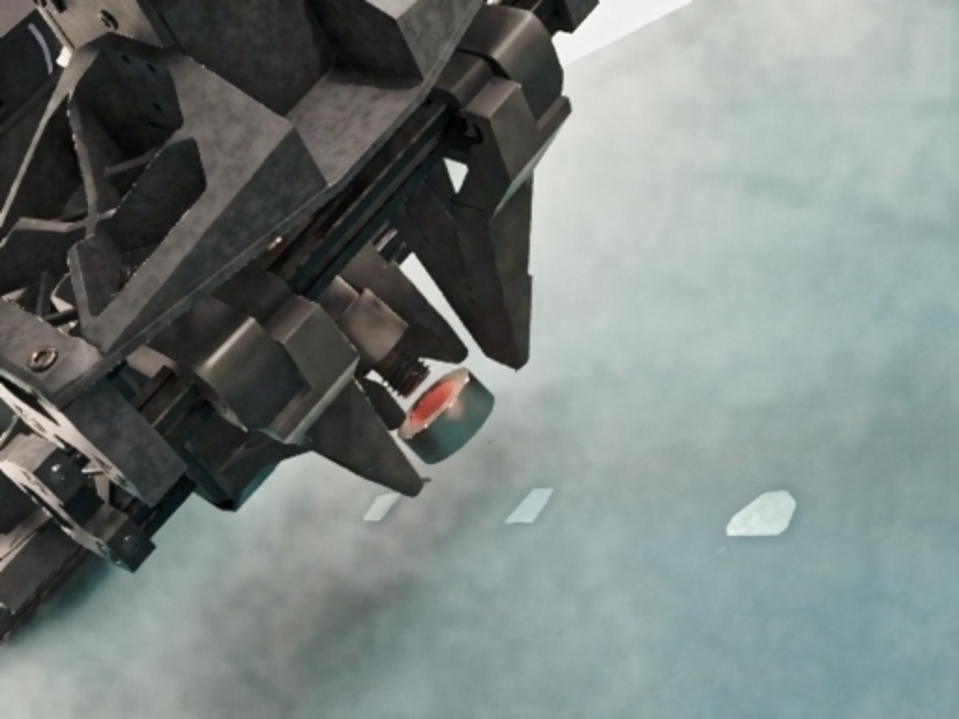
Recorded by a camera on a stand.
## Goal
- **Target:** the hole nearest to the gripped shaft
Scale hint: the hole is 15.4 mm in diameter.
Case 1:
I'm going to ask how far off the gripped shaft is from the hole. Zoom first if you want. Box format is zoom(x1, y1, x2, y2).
zoom(300, 240, 530, 470)
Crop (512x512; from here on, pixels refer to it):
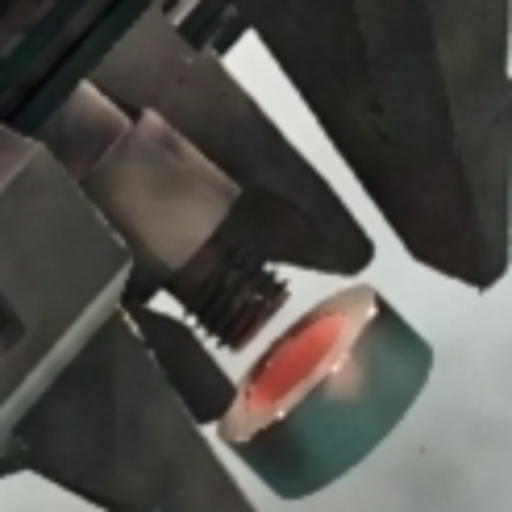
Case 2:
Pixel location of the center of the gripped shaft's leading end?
(266, 323)
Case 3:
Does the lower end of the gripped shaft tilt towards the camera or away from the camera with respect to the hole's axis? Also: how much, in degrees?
Towards, 13°
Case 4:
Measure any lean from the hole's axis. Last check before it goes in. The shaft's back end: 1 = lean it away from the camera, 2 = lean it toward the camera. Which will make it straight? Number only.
2
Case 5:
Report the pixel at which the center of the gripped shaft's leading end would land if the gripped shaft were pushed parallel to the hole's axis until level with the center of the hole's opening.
(291, 348)
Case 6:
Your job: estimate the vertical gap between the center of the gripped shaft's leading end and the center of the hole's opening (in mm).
4 mm
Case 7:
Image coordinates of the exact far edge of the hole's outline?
(281, 348)
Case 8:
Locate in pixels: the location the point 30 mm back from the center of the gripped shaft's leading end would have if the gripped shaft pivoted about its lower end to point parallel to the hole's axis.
(86, 142)
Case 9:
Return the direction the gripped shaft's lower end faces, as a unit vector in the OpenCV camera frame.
[0.75, 0.66, 0.07]
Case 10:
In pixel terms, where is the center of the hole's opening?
(295, 361)
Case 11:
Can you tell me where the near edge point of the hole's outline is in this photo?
(308, 375)
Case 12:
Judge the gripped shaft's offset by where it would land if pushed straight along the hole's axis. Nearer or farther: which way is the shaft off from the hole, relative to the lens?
Farther
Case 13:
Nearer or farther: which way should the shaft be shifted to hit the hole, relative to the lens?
Nearer
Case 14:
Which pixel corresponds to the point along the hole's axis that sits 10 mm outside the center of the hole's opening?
(235, 301)
